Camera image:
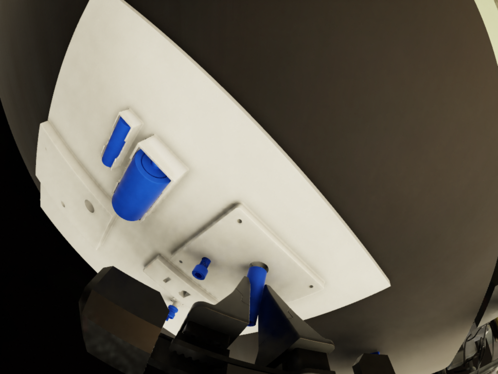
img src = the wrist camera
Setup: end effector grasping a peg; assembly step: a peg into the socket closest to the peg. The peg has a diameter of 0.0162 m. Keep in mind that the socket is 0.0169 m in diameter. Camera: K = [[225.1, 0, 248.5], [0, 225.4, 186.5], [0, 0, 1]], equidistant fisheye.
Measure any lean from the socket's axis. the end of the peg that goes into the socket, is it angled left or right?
left
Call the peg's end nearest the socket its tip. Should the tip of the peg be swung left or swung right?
It should be swung right.
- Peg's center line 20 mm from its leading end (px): [252, 291]
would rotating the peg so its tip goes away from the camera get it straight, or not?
yes
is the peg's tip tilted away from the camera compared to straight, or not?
no
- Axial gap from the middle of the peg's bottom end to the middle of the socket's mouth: 3.1 mm
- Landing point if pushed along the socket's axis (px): [258, 268]
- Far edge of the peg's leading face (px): [256, 275]
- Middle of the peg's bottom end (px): [257, 271]
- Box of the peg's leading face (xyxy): [248, 265, 266, 276]
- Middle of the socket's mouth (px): [258, 268]
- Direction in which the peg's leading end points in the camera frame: [0.22, -0.58, 0.78]
